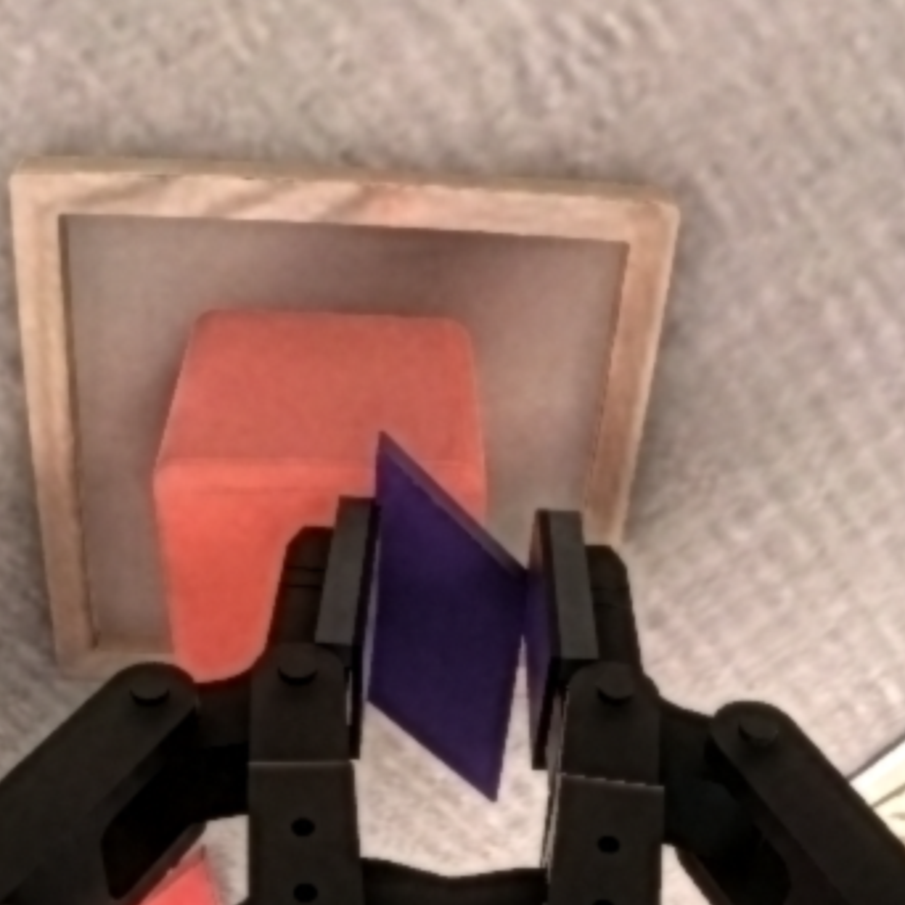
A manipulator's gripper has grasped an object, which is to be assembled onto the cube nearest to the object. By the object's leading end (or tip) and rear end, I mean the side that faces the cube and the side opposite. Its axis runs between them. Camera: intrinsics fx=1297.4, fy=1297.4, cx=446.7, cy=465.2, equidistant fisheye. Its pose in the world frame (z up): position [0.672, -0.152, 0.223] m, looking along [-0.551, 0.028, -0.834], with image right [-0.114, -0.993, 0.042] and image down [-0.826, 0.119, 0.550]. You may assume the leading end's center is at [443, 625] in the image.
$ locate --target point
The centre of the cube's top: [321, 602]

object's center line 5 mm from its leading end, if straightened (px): [445, 644]
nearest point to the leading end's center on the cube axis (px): [320, 610]
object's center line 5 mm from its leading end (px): [443, 644]
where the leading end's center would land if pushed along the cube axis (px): [443, 617]
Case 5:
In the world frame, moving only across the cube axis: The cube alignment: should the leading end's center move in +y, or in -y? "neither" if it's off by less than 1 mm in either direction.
+y
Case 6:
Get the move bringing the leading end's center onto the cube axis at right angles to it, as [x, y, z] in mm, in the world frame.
[6.3, 19.9, 0.0]
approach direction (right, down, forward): [-0.04, -0.55, 0.83]
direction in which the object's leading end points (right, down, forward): [0.01, -0.55, 0.83]
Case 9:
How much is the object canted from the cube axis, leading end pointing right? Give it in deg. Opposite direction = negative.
3
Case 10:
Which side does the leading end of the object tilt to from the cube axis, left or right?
right
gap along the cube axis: 2.1 mm
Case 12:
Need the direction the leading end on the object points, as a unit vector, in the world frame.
[0.00, -0.05, -1.00]
